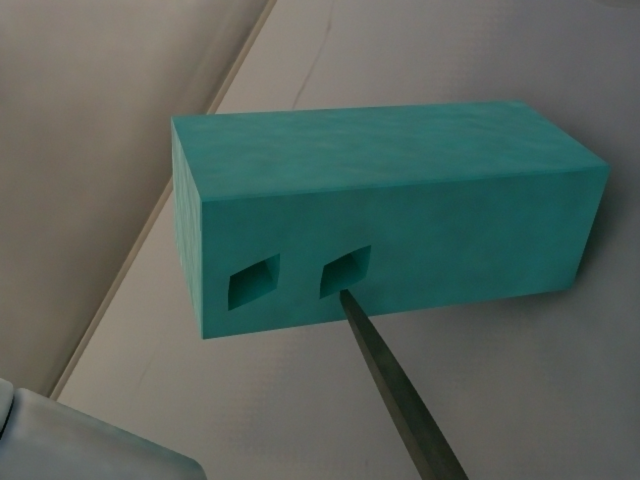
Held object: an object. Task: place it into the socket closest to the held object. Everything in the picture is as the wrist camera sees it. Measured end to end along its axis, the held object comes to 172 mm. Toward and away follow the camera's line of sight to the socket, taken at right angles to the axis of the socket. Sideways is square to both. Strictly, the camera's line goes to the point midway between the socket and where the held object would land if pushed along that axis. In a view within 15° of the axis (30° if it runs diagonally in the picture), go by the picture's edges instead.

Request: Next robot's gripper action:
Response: Swing the object's rear end 5 deg to the near side, pivoting on its leading end. Shift the object 2.3 mm right and 3.3 mm to the near side. Then guide it straight in.
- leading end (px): (342, 292)
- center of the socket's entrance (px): (345, 271)
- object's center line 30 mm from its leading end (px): (409, 416)
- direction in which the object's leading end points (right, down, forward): [-0.33, -0.59, 0.74]
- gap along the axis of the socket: 0.9 mm
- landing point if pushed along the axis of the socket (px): (340, 289)
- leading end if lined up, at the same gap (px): (346, 274)
